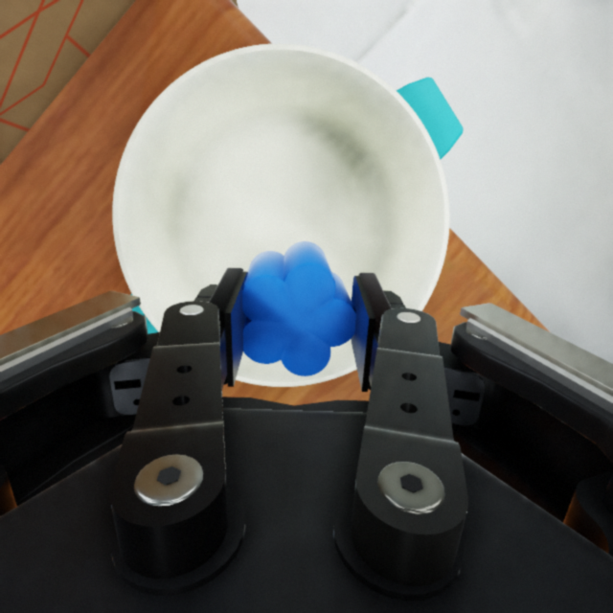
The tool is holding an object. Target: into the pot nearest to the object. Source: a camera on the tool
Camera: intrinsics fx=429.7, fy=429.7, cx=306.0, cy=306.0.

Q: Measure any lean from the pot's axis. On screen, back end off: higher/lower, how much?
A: Lower, 9.0°
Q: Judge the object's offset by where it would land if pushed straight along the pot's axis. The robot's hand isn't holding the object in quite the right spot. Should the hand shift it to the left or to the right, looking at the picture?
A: It should shift it to the left.
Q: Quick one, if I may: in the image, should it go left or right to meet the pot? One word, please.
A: left
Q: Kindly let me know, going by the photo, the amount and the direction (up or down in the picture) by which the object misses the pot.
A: Down, 23.7 mm
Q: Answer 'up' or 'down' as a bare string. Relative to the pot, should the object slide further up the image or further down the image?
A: up
